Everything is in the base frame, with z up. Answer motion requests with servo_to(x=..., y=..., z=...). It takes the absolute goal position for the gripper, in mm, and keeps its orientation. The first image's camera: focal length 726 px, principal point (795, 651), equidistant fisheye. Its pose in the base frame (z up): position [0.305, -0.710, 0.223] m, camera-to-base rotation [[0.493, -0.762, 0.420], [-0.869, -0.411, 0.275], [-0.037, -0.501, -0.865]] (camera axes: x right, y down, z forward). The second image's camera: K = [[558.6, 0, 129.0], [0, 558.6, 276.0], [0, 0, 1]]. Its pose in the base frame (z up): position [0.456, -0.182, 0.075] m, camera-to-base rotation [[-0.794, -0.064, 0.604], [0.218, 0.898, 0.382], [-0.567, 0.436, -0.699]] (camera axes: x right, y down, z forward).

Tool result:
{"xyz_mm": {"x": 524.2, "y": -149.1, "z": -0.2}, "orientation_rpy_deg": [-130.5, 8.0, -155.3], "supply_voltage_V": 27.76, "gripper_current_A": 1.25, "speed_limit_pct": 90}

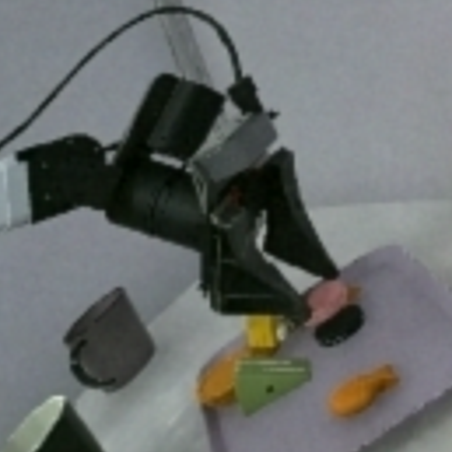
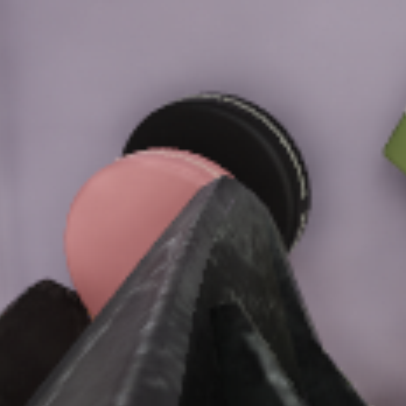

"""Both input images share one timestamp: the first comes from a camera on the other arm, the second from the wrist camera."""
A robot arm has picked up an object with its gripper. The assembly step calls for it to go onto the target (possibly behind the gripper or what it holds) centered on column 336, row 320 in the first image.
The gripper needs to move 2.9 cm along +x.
servo_to(x=553.2, y=-149.1, z=-0.2)
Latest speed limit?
90%
